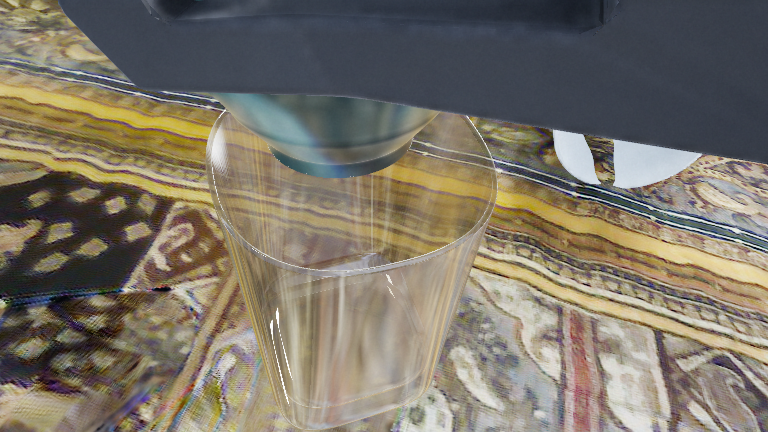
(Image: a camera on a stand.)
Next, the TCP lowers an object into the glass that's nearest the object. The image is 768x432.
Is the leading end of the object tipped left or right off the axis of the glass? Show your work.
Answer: Leading end at (340, 132)
10 mm back along its center line: (338, 93)
If it were straight, that would be at (341, 97)
The difference has a component of 2.9 px left
At about 4.72 px/mm, that's 2.9 / 4.72 = 0.6 mm
Its tail end leans asin(0.6 / 10) = 3° that way, so its leading end points right
Final answer: Right

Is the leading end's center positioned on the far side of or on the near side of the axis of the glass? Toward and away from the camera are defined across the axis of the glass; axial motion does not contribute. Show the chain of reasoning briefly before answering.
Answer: Leading end at (340, 132), glass at (352, 154)
Gap along the axis ≈ 7.8 mm
Pushed straight in, it lands at (340, 157)
Its miss has a component of 4.2 px to the near side
Scale that way ≈ 2.94 px/mm
Offset = 4.2 / 2.94 = 1.4 mm
Final answer: Near side

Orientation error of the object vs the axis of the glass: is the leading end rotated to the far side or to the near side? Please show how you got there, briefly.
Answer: If it were straight, the object would be seen about 48° from end-on
It's seen about 56° from end-on
Its tail end leans 56 - 48 = 8° to the far side, so its leading end points to the near side
Final answer: Near side

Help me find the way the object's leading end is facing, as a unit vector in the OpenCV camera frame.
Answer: [-0.01, 0.73, 0.68]

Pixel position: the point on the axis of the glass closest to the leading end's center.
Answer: (353, 129)
